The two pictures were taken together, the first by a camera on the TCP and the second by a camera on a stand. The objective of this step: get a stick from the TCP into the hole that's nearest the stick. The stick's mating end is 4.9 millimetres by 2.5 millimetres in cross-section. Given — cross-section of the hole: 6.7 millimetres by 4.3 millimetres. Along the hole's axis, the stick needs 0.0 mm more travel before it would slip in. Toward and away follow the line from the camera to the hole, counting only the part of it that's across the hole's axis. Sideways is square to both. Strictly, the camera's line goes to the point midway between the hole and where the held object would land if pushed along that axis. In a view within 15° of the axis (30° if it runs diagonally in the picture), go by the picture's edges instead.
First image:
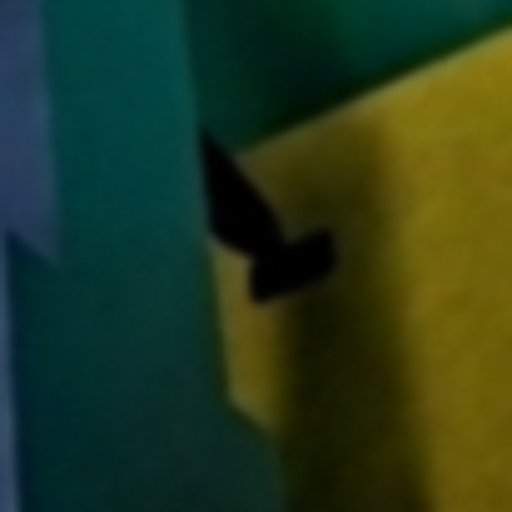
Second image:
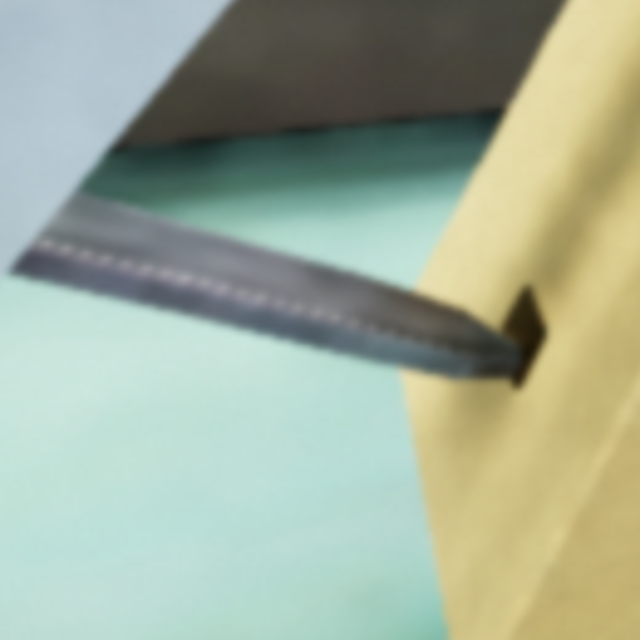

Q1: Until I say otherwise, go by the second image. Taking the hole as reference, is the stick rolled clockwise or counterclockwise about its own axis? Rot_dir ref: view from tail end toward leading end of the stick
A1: Clockwise
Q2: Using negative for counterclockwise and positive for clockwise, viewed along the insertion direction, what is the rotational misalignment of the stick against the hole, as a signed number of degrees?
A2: +14°
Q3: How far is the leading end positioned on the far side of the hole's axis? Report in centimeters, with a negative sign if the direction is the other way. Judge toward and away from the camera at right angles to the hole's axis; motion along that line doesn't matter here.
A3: -0.03
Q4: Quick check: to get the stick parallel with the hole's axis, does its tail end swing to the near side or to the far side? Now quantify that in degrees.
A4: 0°
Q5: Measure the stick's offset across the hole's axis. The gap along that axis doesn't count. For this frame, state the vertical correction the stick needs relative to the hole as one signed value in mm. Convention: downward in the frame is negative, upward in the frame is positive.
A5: +1.5 mm
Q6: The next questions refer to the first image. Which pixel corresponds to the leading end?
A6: [276, 260]
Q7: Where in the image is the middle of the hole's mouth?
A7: [291, 267]
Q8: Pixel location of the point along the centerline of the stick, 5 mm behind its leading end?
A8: [239, 217]
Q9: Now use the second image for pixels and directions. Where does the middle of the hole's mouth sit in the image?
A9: [522, 335]
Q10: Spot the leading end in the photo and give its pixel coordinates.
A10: [515, 361]
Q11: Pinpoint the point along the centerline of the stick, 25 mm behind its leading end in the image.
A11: [99, 249]
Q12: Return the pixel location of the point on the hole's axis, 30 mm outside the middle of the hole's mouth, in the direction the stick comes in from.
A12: [16, 187]
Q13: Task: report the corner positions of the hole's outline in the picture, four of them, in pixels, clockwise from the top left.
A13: [527, 278], [549, 336], [516, 397], [496, 335]
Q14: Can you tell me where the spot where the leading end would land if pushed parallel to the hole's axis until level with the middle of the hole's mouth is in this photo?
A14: [516, 361]
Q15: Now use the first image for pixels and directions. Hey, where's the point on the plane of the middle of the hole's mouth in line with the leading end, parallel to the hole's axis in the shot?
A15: [277, 260]
